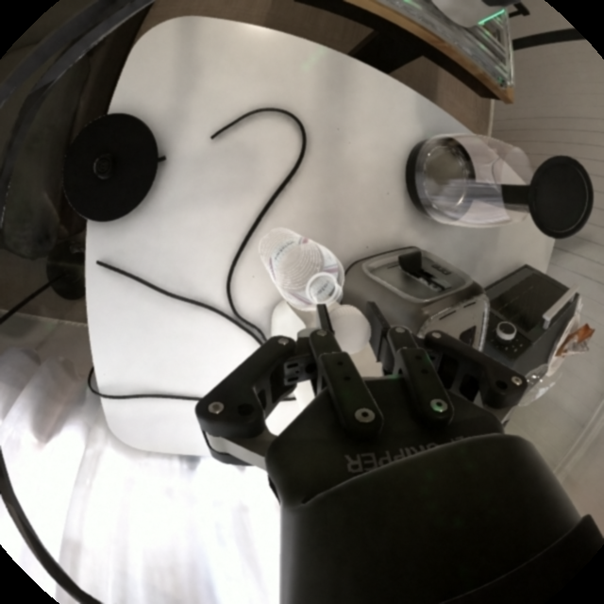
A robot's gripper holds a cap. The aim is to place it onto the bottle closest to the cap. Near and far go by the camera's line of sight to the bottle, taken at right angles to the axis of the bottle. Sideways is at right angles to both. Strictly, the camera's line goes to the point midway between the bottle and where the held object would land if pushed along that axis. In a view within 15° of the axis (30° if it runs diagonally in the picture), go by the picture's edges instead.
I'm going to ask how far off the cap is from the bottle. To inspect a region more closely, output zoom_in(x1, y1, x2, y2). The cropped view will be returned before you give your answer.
zoom_in(270, 260, 380, 370)
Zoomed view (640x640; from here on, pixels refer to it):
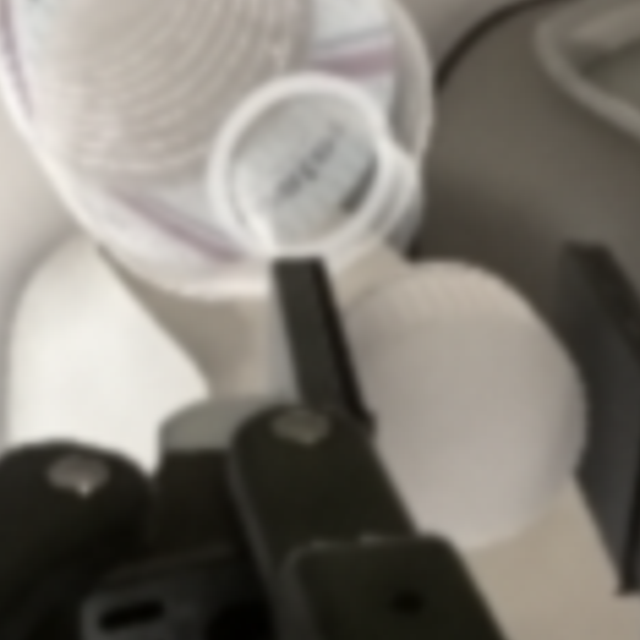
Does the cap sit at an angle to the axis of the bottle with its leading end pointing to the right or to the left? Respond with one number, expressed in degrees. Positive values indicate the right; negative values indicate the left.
4
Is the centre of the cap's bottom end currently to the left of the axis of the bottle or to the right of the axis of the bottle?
left
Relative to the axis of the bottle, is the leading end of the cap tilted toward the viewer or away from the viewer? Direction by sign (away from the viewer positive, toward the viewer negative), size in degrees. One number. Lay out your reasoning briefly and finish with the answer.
If it were straight, the cap would be seen about 38° from end-on
It's seen about 21° from end-on
Its rear end leans 38 - 21 = 17° toward the viewer, so its leading end points away from the viewer
Final answer: 17
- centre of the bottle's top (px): [347, 212]
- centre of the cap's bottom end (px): [431, 380]
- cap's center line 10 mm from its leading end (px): [449, 409]
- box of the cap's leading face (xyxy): [312, 262, 548, 492]
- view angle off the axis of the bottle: 31 deg
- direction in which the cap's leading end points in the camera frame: [-0.04, -0.23, 0.97]
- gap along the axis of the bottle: 38.3 mm
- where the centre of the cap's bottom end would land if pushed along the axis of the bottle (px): [313, 252]
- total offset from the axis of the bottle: 7.0 mm
